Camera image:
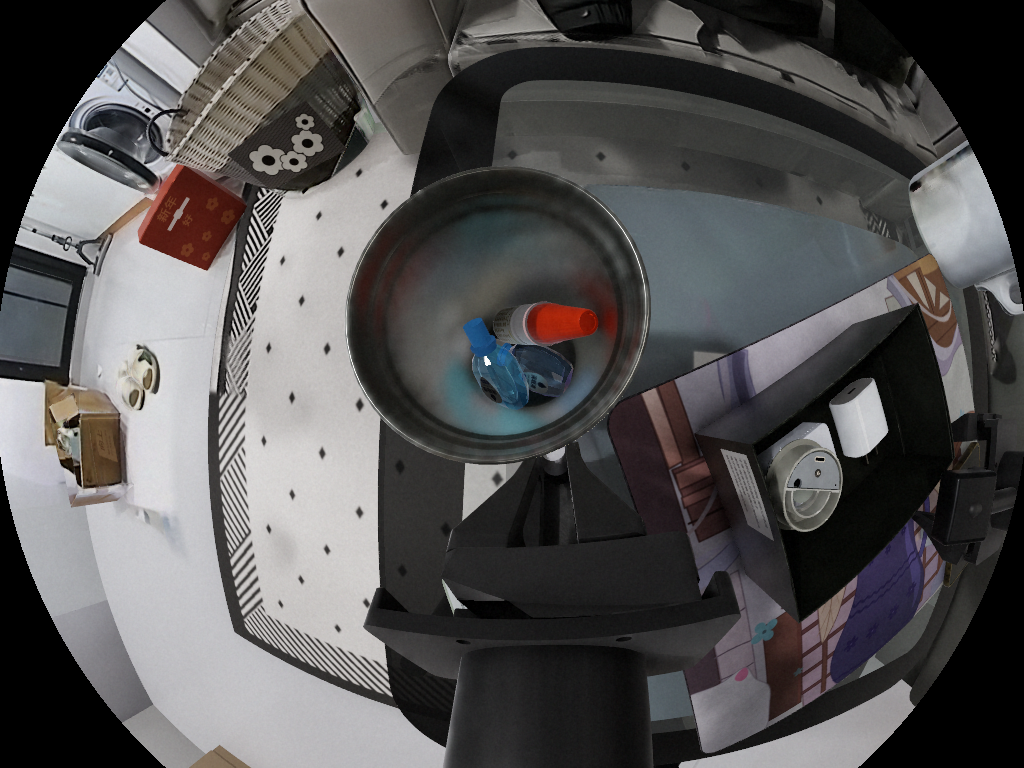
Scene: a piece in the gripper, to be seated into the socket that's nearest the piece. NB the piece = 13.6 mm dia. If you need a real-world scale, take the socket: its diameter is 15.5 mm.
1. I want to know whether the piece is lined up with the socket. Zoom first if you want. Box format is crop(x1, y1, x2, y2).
crop(510, 410, 610, 510)
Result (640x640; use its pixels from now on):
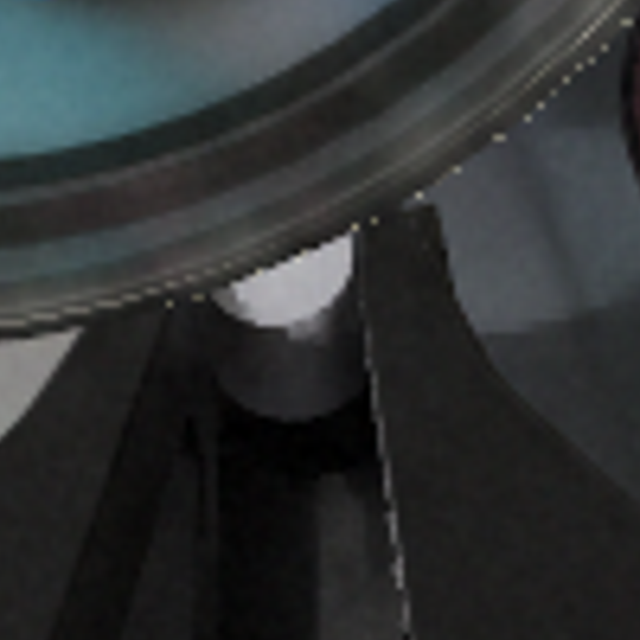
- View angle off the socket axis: 24°
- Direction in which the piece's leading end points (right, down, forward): [0.21, 0.61, 0.77]
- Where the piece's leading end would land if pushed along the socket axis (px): [300, 362]
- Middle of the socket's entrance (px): [308, 387]
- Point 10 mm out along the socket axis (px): [297, 335]
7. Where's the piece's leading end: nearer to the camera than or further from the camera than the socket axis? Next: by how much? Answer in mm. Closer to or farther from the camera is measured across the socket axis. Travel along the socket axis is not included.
2.3 mm further
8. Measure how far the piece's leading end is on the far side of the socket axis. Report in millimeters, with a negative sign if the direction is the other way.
2.3
